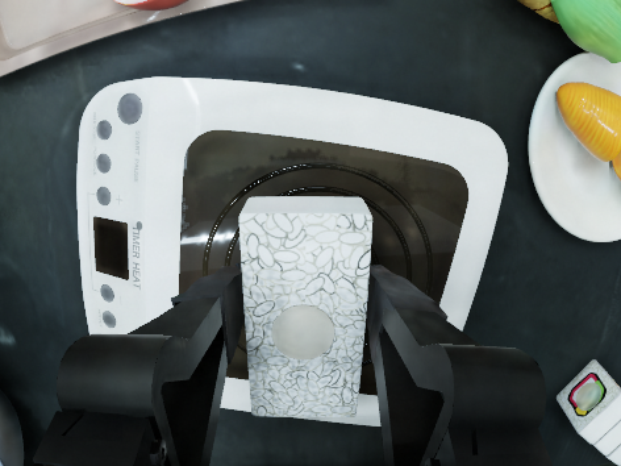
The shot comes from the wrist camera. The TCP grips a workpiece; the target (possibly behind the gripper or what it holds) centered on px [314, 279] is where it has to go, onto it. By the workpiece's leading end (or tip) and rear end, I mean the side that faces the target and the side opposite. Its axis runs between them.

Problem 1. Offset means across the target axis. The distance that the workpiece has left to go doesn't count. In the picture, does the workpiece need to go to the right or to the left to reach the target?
It needs to go to the right.
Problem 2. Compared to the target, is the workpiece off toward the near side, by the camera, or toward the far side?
Toward the near side, 6.8 mm.
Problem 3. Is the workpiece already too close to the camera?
Yes
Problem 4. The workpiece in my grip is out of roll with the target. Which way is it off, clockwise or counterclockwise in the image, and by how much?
Counterclockwise, by 7.9°.
